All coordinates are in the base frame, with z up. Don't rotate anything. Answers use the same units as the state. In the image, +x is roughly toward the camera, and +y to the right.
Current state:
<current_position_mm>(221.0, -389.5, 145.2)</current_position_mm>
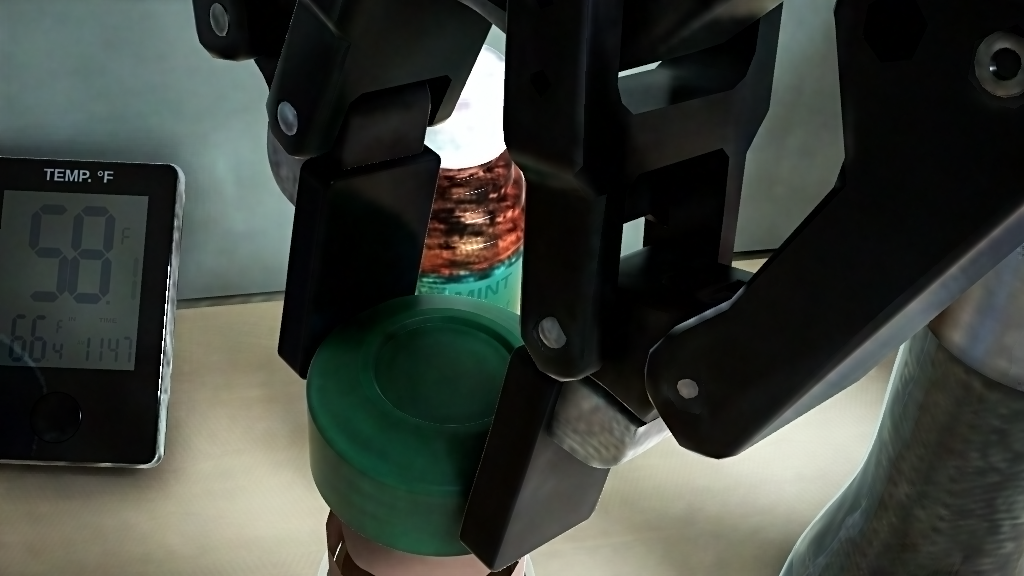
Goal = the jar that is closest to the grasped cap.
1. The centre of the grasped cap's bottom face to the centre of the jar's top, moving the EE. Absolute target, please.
(216.4, -391.4, 121.2)
